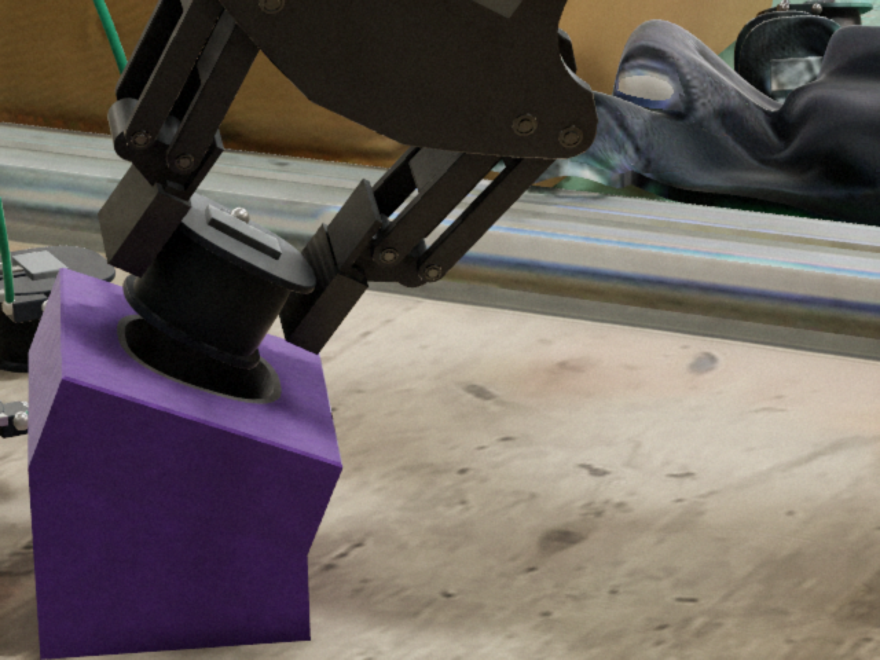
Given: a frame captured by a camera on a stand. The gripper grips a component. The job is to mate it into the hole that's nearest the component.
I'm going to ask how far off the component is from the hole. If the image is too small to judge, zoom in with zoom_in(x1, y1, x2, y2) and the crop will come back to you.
zoom_in(40, 40, 480, 480)
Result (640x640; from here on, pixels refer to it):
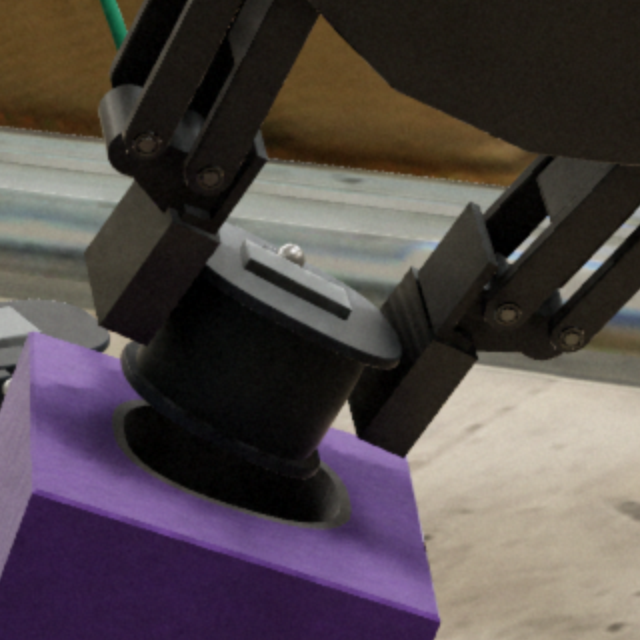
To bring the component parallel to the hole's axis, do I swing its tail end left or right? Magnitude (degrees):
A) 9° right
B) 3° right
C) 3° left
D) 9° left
D
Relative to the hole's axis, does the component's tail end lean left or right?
Right
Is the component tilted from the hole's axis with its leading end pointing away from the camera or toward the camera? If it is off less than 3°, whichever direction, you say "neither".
Toward
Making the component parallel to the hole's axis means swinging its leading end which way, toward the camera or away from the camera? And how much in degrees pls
Away, 4°
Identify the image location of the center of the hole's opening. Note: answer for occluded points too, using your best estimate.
(231, 463)
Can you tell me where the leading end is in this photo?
(217, 414)
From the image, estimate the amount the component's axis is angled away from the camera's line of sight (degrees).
76°
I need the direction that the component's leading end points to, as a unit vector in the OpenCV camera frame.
[-0.50, 0.84, 0.22]
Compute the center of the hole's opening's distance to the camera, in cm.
72.6 cm
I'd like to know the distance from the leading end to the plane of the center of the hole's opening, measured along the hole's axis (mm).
5.5 mm
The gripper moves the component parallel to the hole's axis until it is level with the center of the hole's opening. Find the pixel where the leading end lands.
(203, 449)
